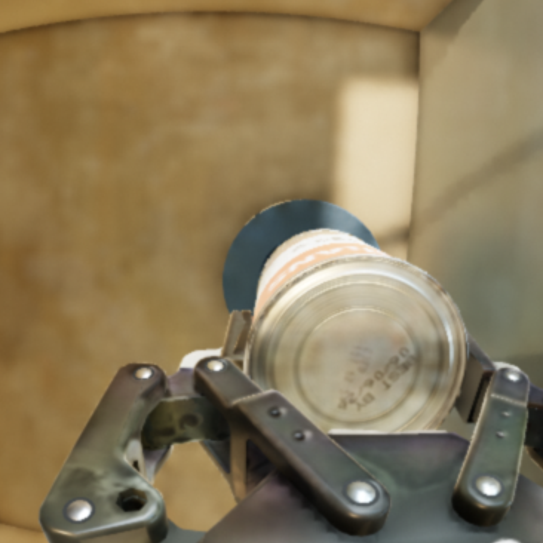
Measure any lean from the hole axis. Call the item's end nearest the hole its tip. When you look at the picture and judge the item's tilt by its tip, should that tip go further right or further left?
The tip should go further left.

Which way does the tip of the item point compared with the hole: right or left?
Right

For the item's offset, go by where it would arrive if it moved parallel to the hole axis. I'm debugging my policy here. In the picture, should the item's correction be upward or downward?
Downward

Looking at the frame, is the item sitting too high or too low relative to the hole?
Too high
